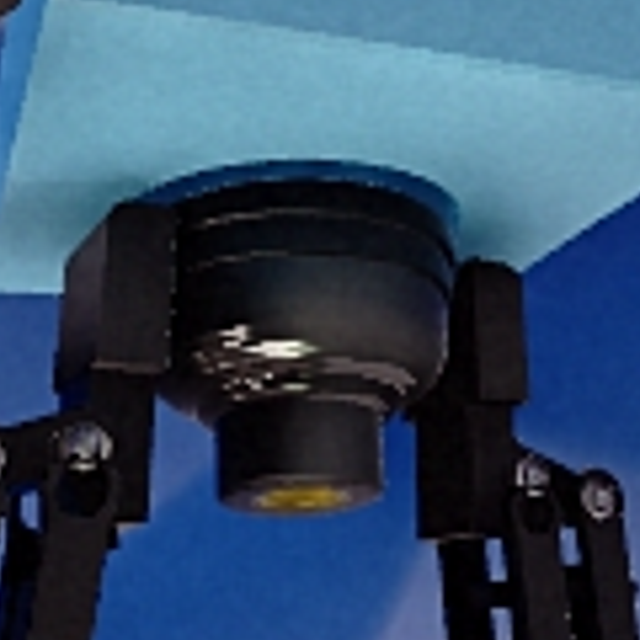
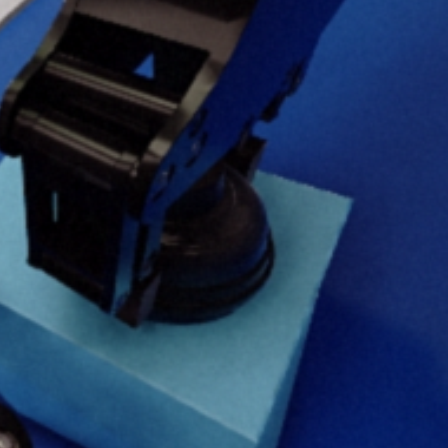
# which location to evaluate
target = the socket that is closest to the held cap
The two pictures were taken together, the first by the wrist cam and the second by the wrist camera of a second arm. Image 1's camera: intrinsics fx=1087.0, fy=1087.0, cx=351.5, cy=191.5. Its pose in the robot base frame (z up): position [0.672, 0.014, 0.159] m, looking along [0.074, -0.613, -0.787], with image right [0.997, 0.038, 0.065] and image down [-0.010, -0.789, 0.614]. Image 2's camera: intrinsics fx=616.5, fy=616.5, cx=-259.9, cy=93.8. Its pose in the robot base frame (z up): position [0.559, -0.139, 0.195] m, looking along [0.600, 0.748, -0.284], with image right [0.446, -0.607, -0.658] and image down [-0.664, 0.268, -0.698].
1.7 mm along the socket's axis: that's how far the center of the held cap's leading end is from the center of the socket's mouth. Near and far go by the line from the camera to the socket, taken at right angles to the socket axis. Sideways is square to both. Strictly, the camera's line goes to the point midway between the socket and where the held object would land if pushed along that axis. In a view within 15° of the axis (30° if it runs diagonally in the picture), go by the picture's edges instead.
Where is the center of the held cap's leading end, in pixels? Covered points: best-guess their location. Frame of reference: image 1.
[292, 251]
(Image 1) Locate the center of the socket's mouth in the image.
[290, 231]
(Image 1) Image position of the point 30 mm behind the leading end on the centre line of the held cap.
[300, 489]
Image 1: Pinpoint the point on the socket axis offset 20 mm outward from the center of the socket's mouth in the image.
[296, 388]
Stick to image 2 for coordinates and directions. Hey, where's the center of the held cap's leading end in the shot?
[165, 244]
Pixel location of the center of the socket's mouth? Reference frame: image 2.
[151, 246]
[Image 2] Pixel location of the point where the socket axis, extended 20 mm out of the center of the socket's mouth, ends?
[161, 195]
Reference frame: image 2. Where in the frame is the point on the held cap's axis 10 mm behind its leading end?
[166, 218]
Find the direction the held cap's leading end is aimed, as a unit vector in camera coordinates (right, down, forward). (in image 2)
[0.34, 0.76, 0.56]
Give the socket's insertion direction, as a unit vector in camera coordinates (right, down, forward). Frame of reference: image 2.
[0.27, 0.75, 0.60]
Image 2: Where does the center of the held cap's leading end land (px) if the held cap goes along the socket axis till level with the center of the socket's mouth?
[164, 248]
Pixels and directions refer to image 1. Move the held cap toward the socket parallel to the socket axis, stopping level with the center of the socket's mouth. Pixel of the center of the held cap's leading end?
[291, 239]
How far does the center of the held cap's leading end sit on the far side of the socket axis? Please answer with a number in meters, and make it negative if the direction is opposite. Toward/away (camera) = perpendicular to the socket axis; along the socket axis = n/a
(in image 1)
0.0028
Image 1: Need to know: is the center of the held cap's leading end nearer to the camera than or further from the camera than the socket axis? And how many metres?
further, 0.0028 m
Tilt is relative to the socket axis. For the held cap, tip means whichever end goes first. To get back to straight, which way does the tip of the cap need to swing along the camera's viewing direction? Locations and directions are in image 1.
Toward the camera
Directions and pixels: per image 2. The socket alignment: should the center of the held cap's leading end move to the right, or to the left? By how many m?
left, 0.0028 m
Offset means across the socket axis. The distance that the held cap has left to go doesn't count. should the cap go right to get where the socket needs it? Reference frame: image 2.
no
